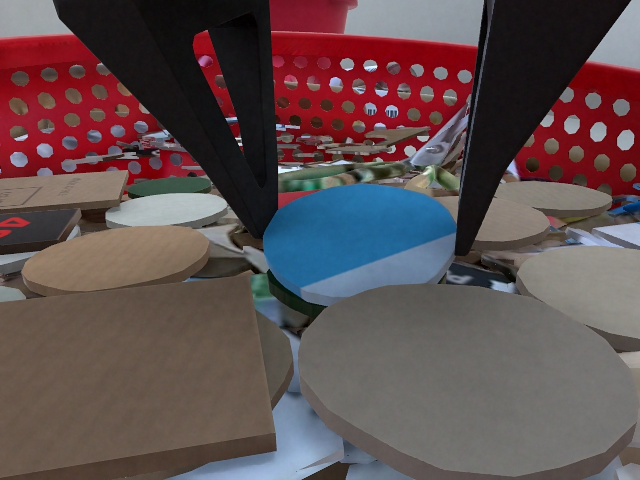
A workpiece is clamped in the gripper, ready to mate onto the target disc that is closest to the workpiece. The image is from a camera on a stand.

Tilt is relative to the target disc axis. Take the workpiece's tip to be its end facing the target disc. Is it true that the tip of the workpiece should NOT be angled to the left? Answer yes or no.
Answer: no
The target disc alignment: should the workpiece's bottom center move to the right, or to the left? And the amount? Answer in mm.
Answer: 0.2 mm left
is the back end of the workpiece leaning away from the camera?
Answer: no
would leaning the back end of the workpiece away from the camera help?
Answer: yes
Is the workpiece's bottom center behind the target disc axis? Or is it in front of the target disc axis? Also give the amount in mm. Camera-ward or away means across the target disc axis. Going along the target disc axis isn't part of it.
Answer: 0.7 mm behind
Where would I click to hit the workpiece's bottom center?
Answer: [357, 241]
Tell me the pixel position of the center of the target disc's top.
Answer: [356, 267]
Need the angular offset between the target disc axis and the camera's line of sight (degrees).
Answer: 66
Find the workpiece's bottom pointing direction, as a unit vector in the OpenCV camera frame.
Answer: [0.10, 0.80, 0.59]
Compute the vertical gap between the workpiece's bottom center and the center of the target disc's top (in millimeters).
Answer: 8.1
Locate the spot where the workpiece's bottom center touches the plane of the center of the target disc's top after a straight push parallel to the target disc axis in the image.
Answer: [357, 266]
